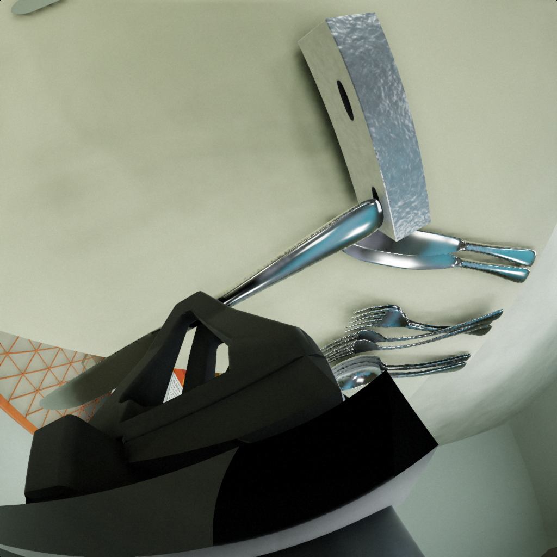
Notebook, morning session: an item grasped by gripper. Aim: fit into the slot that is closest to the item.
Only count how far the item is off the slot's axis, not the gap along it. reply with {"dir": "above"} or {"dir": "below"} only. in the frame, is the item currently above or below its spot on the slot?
{"dir": "below"}

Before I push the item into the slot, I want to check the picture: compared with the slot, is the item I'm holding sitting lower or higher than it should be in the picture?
lower

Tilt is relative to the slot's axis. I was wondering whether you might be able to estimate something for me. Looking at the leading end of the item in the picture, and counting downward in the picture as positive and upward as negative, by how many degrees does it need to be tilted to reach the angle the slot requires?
+1.8°

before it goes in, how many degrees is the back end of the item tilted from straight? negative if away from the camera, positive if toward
+5.3°

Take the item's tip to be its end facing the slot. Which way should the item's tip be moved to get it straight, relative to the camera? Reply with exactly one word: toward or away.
toward
